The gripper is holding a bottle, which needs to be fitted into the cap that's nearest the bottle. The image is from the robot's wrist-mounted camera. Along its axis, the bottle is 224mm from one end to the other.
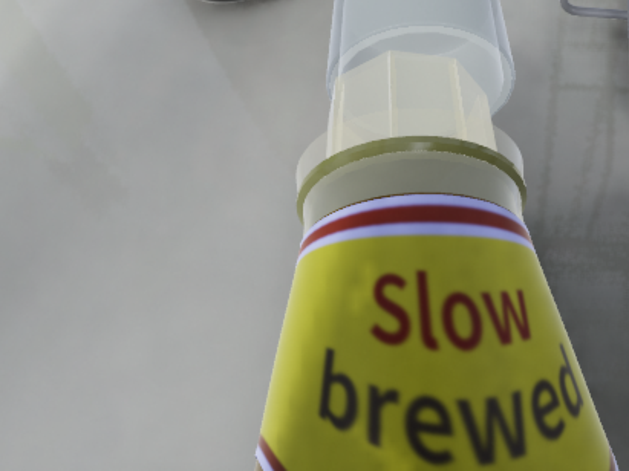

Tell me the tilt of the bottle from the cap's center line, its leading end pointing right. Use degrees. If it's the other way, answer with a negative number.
-1.3

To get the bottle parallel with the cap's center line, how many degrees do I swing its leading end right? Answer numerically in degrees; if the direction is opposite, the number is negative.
1.3

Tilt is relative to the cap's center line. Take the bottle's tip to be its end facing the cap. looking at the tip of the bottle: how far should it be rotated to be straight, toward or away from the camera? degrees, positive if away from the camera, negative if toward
-5.6°

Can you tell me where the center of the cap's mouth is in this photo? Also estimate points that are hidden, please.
(421, 89)

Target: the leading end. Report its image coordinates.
(406, 107)

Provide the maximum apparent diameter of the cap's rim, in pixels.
164

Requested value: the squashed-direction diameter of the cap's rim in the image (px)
101

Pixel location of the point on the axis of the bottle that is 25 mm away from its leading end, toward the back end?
(415, 241)

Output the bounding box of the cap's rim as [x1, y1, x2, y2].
[339, 32, 503, 134]

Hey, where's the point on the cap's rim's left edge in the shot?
(338, 92)

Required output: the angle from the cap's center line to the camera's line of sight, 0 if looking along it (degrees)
52.3

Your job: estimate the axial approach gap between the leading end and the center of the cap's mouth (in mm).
3.6

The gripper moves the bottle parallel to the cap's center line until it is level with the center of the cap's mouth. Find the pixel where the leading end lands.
(405, 90)
